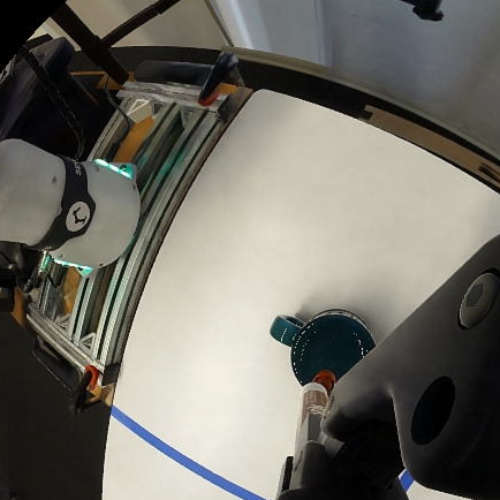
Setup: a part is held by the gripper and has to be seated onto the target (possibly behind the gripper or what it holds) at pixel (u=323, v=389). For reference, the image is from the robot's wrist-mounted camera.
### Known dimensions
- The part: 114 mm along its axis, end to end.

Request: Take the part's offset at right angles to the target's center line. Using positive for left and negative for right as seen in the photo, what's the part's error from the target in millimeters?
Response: +4.9 mm

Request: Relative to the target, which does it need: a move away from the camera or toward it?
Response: toward

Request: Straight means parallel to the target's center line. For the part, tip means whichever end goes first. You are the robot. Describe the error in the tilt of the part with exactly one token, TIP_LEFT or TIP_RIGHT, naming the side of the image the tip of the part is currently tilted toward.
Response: TIP_LEFT
